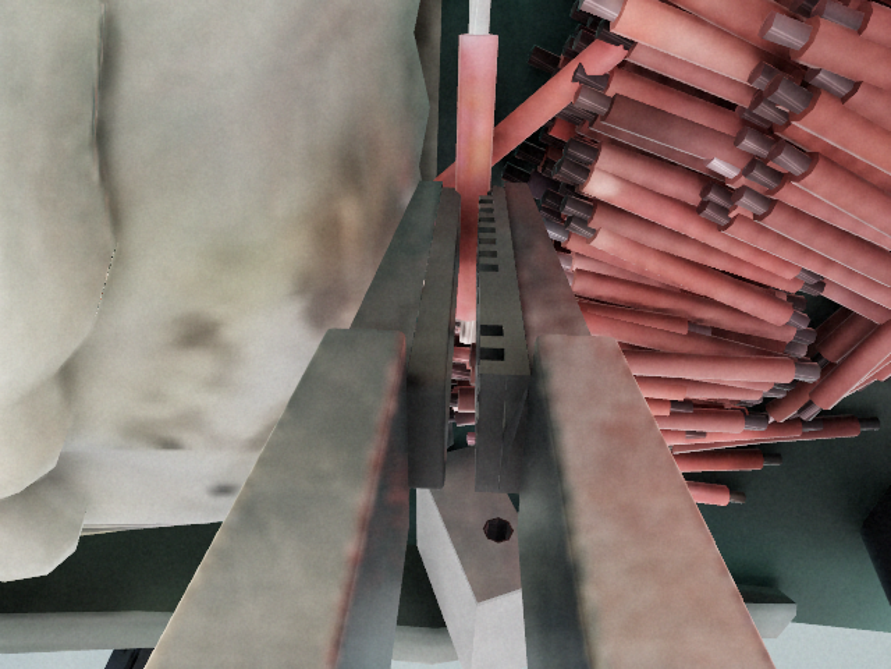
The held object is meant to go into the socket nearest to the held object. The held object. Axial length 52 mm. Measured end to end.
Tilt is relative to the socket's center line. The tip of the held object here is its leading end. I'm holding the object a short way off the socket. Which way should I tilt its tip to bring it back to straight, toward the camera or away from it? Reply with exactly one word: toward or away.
away
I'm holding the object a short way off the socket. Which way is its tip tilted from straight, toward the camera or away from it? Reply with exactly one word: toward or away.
toward
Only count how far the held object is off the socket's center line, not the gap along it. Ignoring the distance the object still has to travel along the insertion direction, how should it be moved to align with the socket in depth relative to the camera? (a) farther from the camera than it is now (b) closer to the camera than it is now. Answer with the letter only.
a
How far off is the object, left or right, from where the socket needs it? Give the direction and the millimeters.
8.9 mm left
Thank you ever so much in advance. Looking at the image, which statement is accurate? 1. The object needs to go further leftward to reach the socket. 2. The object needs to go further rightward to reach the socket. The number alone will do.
2
